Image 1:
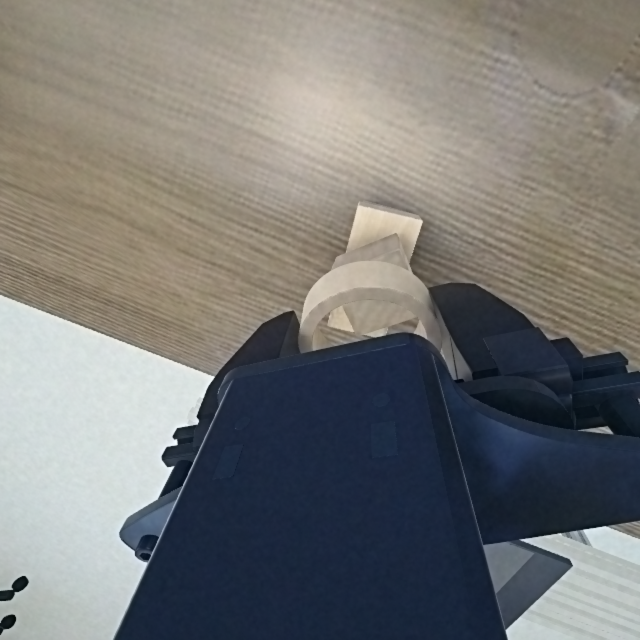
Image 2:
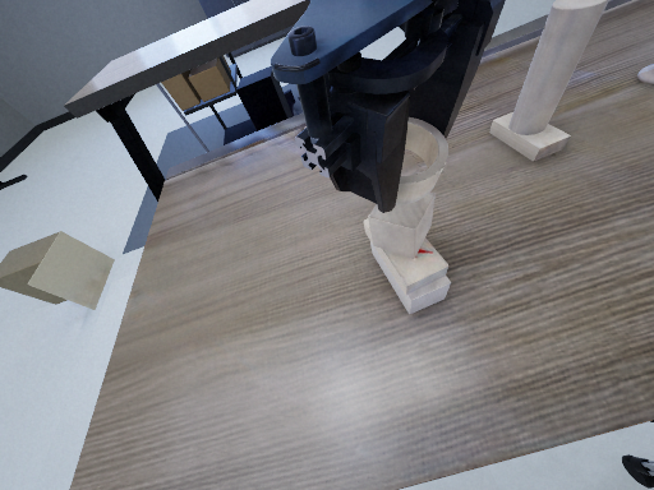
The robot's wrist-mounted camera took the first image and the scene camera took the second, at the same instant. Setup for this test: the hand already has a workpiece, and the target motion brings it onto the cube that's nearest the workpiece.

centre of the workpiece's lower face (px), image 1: (367, 316)
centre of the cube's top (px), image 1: (377, 295)
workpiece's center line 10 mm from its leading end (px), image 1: (368, 336)
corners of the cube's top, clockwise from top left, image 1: (327, 275), (401, 246), (426, 315), (355, 339)
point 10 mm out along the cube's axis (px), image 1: (377, 304)
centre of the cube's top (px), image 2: (401, 204)
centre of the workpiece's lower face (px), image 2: (393, 171)
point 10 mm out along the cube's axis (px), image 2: (401, 192)
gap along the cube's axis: 26 mm
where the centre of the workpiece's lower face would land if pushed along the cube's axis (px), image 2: (395, 206)
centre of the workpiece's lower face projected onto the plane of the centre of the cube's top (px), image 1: (368, 291)
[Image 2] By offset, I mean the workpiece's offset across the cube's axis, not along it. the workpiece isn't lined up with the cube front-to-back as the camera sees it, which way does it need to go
back, away from the camera
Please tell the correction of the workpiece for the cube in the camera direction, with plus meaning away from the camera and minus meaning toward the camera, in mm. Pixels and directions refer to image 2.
+1 mm
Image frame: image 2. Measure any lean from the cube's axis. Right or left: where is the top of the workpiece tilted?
right
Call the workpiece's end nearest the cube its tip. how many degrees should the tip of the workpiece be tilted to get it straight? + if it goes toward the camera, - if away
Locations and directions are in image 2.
+7.4°
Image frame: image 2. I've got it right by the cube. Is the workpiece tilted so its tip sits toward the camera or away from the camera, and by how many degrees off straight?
Tip away from the camera, 7.4°
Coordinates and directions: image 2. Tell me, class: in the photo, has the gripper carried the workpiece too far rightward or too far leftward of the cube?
It has carried it too far leftward.
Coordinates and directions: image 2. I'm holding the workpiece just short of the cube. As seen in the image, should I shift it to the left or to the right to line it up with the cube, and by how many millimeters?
To the right, 3 mm
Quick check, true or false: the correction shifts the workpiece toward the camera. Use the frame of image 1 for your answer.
False
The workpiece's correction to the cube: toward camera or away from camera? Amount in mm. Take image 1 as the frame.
Away from camera, 2 mm.
